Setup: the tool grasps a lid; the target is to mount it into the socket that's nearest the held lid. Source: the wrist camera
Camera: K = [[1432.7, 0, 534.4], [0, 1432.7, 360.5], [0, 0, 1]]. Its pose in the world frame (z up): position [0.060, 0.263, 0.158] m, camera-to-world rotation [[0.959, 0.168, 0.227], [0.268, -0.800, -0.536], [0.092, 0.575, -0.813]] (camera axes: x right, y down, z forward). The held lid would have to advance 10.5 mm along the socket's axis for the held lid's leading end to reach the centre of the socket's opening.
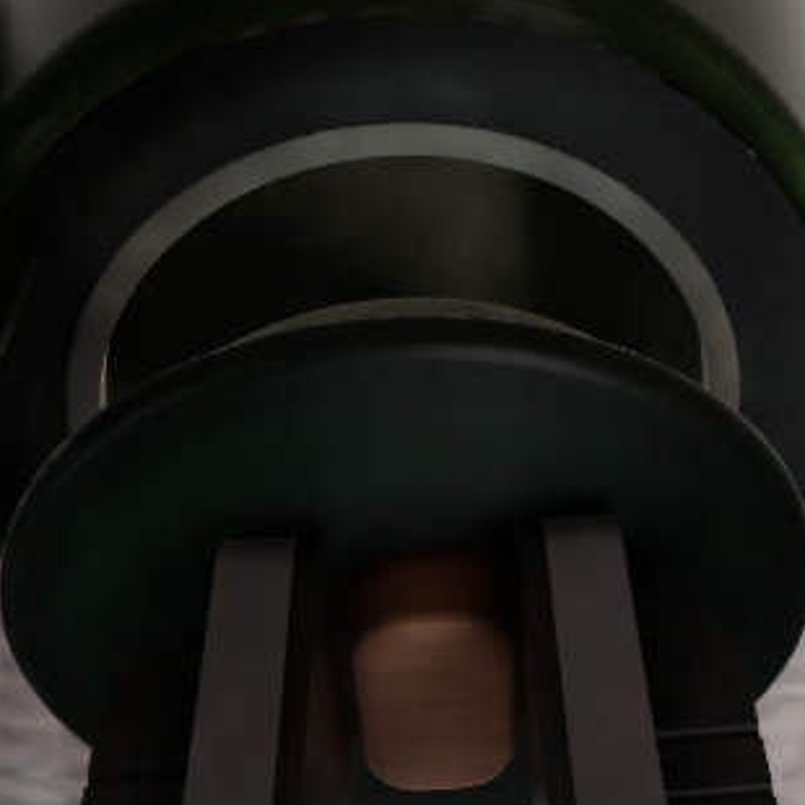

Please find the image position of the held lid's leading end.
(415, 504)

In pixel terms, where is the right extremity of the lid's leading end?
(696, 494)

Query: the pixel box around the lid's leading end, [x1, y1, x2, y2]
[124, 289, 696, 667]

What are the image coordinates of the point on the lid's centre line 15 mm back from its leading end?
(419, 655)

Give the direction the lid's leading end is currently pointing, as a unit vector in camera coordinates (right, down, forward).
[-0.08, -0.69, 0.72]

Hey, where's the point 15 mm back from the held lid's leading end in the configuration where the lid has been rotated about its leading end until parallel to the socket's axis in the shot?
(420, 636)

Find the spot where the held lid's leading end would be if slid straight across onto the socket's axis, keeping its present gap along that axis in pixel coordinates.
(413, 506)

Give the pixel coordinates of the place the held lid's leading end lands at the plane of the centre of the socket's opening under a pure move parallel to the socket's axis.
(413, 426)

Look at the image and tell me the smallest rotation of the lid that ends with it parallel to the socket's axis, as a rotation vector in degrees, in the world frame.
[-8, -1, 0]

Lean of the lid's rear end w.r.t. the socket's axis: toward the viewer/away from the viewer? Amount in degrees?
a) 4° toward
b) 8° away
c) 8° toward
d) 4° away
b

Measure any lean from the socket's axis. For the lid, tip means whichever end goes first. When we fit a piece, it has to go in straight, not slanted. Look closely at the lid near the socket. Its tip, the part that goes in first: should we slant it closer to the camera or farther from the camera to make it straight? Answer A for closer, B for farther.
B

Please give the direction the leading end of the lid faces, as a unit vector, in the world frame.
[-0.03, 0.14, -0.99]

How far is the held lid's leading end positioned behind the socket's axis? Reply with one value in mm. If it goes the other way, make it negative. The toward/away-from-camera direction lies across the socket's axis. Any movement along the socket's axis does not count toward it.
-0.2

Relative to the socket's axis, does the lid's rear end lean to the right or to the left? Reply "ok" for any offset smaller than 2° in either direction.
ok
